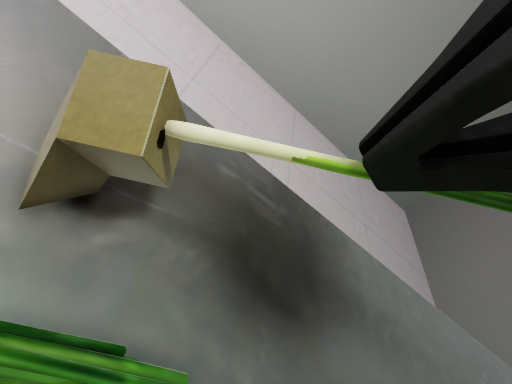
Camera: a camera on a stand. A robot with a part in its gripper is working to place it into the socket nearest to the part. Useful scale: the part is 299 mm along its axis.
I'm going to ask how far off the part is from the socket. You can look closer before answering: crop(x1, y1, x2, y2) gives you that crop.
crop(140, 80, 260, 200)
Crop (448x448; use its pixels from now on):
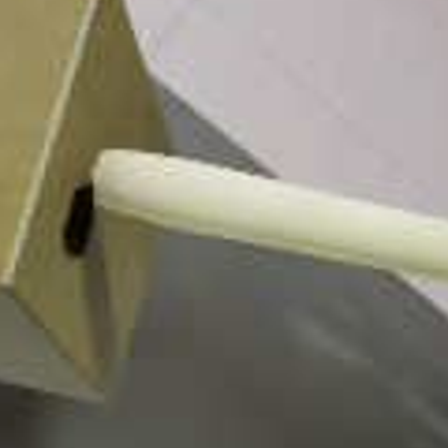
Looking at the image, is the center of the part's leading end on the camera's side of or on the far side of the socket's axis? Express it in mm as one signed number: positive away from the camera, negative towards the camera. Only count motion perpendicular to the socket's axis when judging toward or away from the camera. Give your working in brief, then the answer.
Leading end at (91, 173), socket at (79, 224)
Gap along the axis ≈ 1.0 mm
Pushed straight in, it lands at (81, 171)
Its miss has a component of 7.9 px towards the camera
Scale that way ≈ 3.19 px/mm
Offset = 7.9 / 3.19 = 2.5 mm
Final answer: -2.5
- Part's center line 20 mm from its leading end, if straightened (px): (298, 220)
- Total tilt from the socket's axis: 1°
